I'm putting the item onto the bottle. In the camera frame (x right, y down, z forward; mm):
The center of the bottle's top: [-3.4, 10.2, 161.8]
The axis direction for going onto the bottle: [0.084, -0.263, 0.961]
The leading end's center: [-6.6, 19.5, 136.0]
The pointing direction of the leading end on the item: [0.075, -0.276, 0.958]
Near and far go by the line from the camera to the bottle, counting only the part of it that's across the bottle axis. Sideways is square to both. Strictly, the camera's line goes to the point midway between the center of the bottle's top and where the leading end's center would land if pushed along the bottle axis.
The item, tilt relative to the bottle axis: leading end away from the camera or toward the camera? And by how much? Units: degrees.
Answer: 0.6° toward
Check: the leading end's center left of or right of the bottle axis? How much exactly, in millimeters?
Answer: 0.1 mm left
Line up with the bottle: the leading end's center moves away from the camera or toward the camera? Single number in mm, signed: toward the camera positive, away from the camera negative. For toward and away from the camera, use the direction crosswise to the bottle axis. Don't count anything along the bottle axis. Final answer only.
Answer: 2.3
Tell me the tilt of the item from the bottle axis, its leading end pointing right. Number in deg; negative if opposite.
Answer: -0.7
